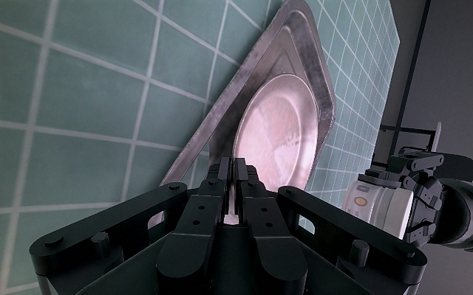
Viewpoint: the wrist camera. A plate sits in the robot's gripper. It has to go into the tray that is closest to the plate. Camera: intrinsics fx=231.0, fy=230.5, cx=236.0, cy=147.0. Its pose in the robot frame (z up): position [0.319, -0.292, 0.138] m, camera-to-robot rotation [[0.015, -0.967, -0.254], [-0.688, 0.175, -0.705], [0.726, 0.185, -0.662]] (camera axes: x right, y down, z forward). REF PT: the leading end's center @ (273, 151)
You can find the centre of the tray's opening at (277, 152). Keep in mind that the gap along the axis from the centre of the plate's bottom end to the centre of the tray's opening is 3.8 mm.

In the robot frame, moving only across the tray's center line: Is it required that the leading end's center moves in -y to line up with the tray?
yes

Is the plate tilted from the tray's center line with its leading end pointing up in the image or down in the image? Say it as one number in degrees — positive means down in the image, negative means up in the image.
1

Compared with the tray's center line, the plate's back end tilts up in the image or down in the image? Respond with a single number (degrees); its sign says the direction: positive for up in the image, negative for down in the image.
1

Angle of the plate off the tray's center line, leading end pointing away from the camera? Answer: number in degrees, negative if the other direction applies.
-1

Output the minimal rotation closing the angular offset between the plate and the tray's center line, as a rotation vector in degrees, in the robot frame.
[-1, 0, 0]

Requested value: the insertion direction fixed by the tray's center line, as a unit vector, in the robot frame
[0.00, 0.00, -1.00]

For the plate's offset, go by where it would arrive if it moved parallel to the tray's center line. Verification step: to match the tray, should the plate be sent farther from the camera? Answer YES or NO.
YES

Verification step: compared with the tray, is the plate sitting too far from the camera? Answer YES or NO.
NO
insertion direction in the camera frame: [-0.73, -0.19, 0.66]
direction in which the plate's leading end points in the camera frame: [-0.74, -0.18, 0.65]
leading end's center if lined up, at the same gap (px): (280, 152)
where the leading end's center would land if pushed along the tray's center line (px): (269, 150)
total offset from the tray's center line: 13.5 mm
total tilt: 1°
